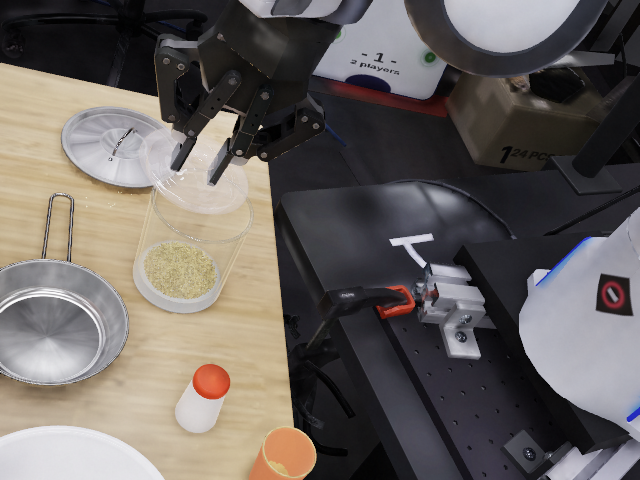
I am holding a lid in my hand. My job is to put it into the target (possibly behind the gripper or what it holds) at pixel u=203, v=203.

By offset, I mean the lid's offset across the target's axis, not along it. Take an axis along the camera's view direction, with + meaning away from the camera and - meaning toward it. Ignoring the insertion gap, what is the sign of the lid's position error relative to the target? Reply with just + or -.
+
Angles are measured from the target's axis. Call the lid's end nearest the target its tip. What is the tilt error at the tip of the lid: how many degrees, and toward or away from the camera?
2° toward the camera
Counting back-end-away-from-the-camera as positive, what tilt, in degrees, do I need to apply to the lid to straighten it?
-2 degrees
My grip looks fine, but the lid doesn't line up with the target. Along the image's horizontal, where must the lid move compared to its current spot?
To the right of it.
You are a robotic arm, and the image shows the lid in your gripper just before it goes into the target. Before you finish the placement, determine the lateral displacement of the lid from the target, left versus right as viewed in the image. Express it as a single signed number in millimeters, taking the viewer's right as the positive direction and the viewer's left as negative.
-16.8 mm
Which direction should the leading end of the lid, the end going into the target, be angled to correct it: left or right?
right
